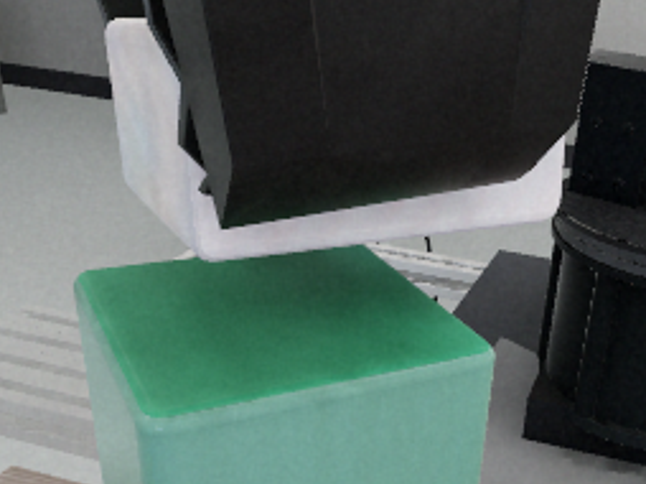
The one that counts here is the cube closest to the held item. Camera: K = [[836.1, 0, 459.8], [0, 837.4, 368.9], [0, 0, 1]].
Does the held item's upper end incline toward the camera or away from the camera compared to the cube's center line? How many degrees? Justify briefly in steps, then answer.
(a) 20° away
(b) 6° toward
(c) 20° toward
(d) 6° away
If it were straight, the held item would be seen about 72° from end-on
It's seen about 78° from end-on
Its upper end leans 78 - 72 = 6° away from the camera, so its lower end points toward the camera
Answer: d
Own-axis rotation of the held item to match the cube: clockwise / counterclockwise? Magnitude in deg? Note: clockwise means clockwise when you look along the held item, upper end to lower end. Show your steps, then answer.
Across its lower end, its midline runs from [154, 222] to [476, 192]
Matched to the cube, that would run from [155, 223] to [474, 191]
So it's rolled about 1° clockwise
Answer: Counterclockwise, 1°
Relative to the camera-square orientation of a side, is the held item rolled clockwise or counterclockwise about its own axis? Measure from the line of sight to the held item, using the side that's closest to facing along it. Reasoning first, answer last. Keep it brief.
Across its lower end, its midline runs from [154, 222] to [476, 192]
Square to the camera, that would run from [153, 208] to [496, 203]
So it's rolled about 21° counterclockwise
Answer: Counterclockwise
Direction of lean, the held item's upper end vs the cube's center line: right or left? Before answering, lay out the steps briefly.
Lower end at [330, 206]
10 mm back along its center line: [325, 89]
If it were straight, that would be at [330, 90]
The difference has a component of 5.2 px left
At about 11.95 px/mm, that's 5.2 / 11.95 = 0.4 mm
Its upper end leans asin(0.4 / 10) = 2° that way, so its lower end points right
Answer: Left
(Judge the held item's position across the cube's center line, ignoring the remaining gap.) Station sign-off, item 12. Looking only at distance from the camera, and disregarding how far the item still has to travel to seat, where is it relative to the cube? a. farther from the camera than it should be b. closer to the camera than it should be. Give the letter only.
a
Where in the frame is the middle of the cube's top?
[275, 306]
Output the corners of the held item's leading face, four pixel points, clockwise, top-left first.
[123, 190], [410, 168], [563, 223], [197, 267]
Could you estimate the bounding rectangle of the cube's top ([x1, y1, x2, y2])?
[67, 234, 507, 425]
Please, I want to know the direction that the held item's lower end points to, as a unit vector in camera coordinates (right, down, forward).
[-0.02, 0.92, 0.39]
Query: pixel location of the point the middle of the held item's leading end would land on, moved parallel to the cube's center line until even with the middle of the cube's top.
[329, 286]
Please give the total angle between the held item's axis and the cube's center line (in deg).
6°
